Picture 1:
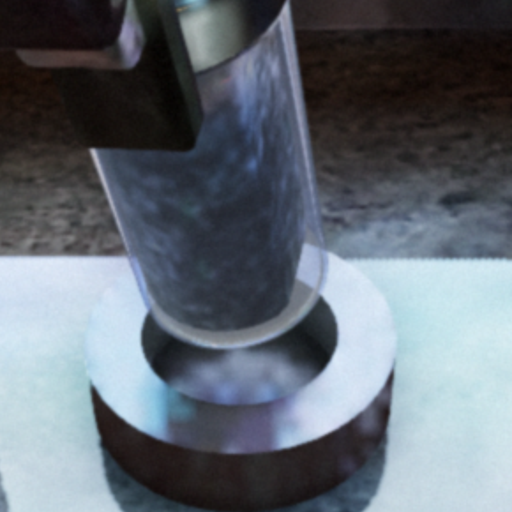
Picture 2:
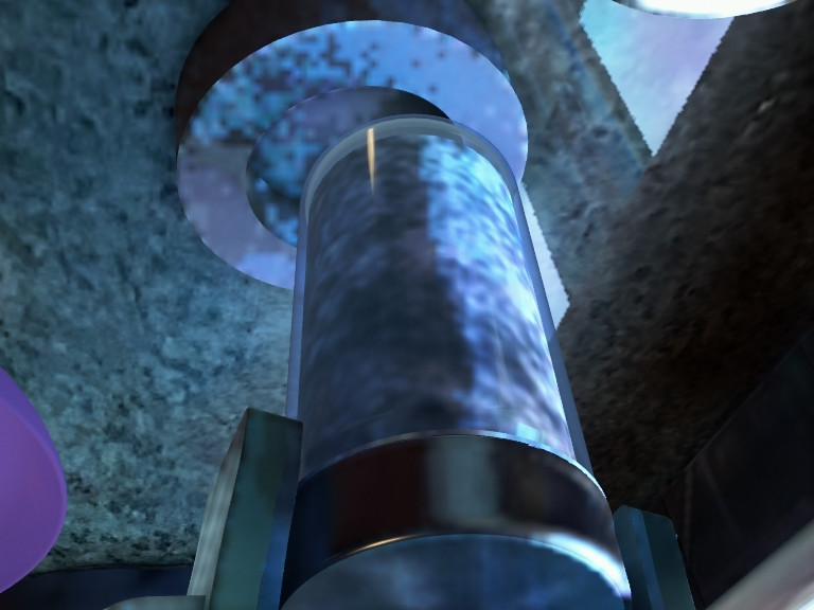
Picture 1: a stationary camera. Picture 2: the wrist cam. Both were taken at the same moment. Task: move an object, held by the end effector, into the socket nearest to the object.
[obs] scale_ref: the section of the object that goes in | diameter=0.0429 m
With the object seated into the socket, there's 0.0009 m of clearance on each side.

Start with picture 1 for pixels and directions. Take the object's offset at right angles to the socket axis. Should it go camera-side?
Yes.
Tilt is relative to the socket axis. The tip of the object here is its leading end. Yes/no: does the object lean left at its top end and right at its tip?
yes
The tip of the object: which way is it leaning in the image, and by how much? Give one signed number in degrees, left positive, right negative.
-8°
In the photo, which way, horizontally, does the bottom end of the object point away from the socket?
Right
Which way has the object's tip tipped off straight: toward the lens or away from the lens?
Away from the lens, by 9°.
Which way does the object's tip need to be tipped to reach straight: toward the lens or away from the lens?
Toward the lens, by 9°.
